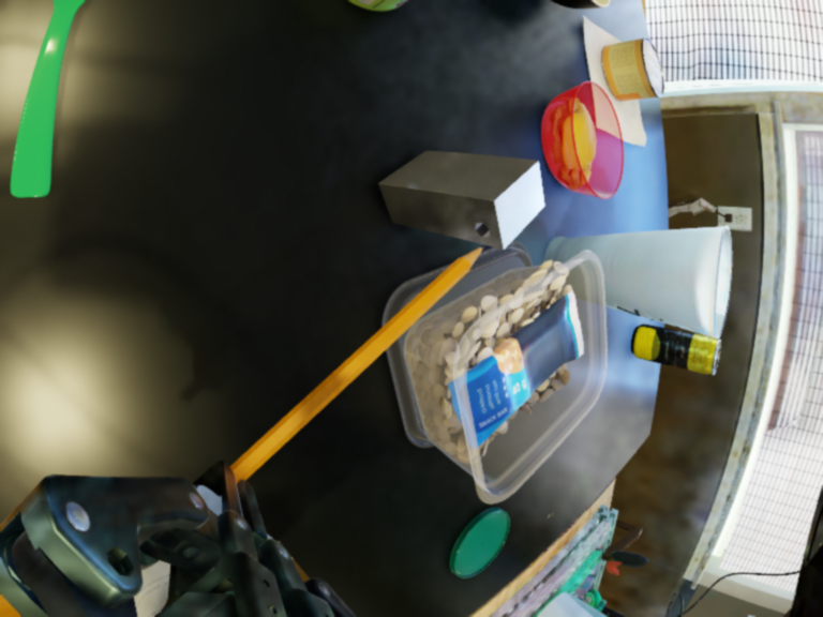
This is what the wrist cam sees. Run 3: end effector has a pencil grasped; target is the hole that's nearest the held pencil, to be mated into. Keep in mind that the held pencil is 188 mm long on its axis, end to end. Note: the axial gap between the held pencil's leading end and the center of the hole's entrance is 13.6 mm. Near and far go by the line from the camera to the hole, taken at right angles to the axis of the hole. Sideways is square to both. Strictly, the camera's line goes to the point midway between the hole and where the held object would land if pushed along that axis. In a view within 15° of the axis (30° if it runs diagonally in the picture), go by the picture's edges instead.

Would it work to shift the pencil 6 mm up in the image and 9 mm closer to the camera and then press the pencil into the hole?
Not yet. That move goes the wrong way. Swing the pencil's tail end 2° closer to the camera, pivoting on its leading end. Shift the pencil 6 mm up in the image and 9 mm farther from the camera. Then push it straight in.

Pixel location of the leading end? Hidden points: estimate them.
(484, 245)

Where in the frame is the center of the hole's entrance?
(482, 230)

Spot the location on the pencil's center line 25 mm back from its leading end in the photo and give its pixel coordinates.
(452, 274)

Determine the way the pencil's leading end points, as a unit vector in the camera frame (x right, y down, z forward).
[0.68, -0.62, 0.39]

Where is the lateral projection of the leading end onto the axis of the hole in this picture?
(467, 243)

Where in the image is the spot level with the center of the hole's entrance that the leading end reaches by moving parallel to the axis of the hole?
(498, 231)
